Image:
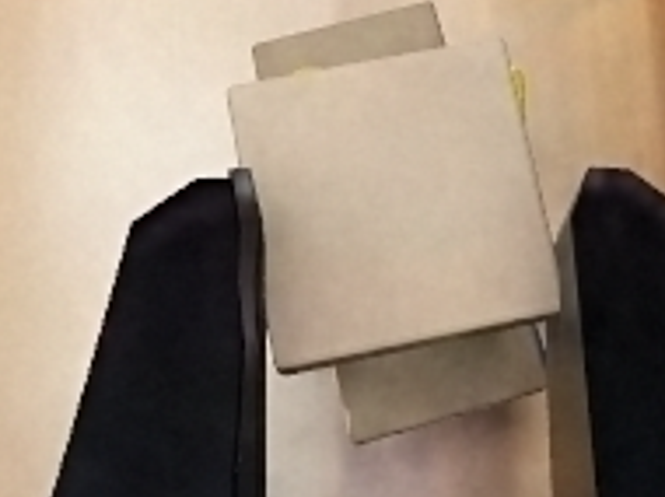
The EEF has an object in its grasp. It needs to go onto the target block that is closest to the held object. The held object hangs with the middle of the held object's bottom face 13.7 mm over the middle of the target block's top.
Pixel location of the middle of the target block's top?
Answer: x=411, y=173
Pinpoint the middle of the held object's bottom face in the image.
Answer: x=387, y=217
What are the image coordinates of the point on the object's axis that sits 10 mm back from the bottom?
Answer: x=392, y=202
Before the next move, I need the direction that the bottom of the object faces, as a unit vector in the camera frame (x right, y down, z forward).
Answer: [-0.07, 0.28, 0.96]
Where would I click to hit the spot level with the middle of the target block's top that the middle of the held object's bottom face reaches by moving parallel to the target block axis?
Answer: x=381, y=238
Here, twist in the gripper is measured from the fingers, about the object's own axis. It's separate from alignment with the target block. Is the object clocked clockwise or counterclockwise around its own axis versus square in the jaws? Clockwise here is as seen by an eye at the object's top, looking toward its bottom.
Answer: counterclockwise
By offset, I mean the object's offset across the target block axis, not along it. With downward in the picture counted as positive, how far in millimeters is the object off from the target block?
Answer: +8 mm
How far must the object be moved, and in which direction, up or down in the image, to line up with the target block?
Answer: 8 mm up
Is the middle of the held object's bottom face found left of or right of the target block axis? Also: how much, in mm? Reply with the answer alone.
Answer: left, 4 mm
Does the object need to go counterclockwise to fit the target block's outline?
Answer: No
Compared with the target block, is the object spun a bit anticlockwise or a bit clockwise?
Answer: anticlockwise
